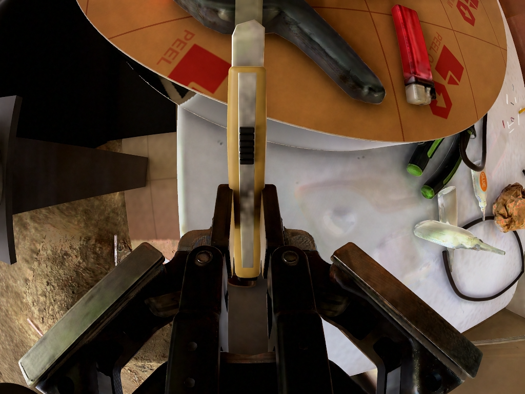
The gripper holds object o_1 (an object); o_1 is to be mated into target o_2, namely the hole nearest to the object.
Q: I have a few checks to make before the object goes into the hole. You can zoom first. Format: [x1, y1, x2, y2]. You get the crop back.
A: [180, 190, 310, 320]
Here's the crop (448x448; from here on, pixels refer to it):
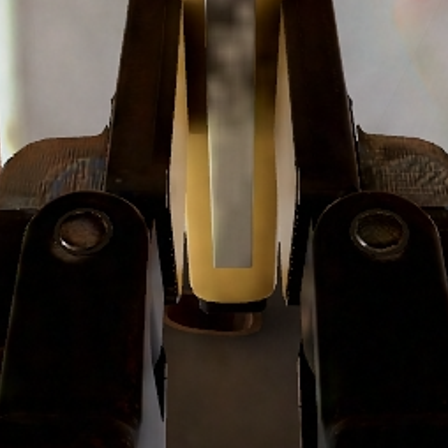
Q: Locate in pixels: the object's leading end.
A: (233, 301)
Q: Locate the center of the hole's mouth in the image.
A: (209, 312)
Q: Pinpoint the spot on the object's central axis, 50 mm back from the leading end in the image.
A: (231, 85)
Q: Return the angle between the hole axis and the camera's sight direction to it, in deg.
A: 49°
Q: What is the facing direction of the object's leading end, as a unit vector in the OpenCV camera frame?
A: [-0.03, 0.82, 0.58]
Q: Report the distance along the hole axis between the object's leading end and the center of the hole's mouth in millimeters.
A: 4 mm
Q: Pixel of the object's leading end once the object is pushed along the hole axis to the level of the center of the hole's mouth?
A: (230, 317)
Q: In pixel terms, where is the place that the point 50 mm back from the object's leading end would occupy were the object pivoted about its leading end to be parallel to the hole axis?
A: (284, 48)
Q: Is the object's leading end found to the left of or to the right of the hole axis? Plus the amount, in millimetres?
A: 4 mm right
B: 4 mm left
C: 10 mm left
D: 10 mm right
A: A
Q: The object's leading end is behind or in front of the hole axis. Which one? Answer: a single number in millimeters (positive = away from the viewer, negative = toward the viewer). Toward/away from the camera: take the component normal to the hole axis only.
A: 0
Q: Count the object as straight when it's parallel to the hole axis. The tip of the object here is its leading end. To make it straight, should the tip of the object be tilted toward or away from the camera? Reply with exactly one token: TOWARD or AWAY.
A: TOWARD
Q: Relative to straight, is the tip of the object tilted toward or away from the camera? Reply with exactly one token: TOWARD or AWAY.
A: AWAY
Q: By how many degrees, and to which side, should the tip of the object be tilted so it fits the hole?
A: 7° to the left
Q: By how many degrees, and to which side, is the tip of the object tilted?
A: 7° to the right
